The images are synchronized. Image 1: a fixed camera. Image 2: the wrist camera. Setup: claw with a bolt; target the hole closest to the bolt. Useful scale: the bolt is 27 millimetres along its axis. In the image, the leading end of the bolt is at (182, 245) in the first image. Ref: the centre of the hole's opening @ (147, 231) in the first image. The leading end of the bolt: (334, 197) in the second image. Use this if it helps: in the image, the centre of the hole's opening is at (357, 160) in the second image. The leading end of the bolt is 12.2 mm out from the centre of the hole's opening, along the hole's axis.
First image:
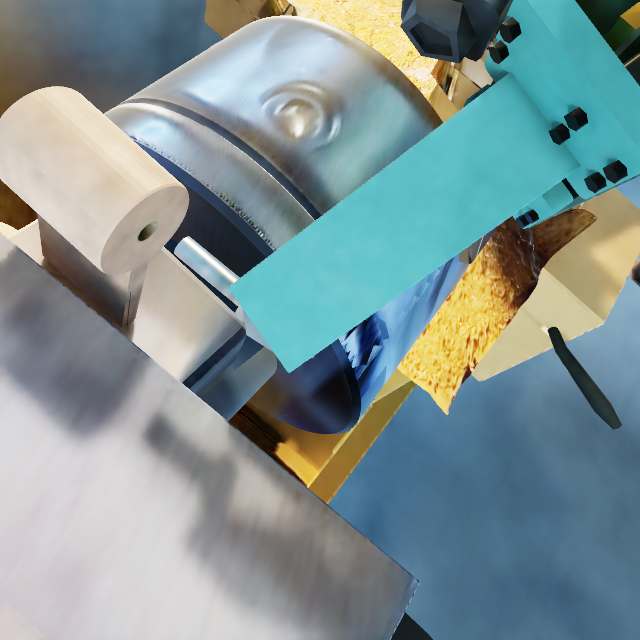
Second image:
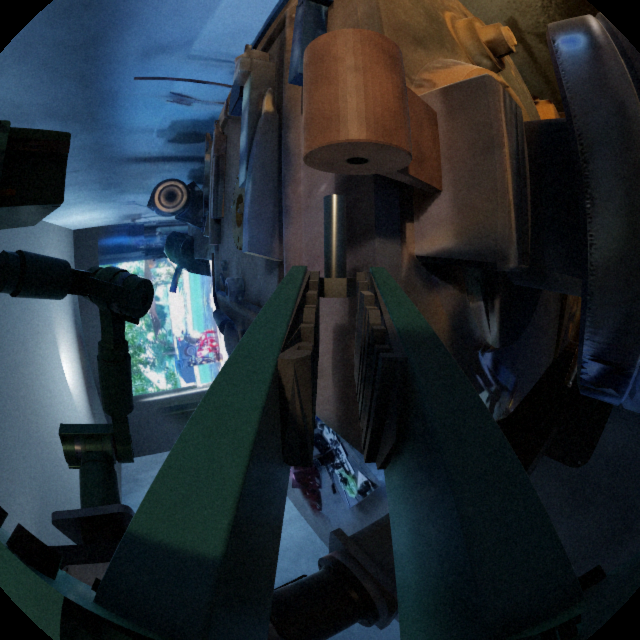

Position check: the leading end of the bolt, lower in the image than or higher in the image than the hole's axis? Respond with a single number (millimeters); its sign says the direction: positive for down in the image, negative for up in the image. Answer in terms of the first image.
-3.4
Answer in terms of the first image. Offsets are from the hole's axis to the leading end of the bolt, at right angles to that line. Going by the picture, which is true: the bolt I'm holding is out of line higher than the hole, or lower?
higher
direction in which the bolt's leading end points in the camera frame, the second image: [-0.01, -0.98, -0.19]
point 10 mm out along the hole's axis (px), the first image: (174, 256)
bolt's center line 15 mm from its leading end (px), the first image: (227, 282)
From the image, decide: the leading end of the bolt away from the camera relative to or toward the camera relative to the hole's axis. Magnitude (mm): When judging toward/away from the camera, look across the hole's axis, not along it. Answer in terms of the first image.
toward, 7.5 mm
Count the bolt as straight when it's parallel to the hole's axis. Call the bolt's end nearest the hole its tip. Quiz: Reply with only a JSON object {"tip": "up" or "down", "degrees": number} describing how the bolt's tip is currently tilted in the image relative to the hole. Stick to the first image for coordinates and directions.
{"tip": "down", "degrees": 2.6}
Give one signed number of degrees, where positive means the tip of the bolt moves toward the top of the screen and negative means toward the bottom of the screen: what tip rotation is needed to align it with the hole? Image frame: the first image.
2.6
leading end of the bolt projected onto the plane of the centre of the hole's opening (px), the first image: (147, 214)
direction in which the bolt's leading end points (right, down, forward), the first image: [-0.77, -0.63, 0.04]
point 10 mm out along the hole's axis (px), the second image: (358, 193)
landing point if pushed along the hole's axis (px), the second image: (334, 155)
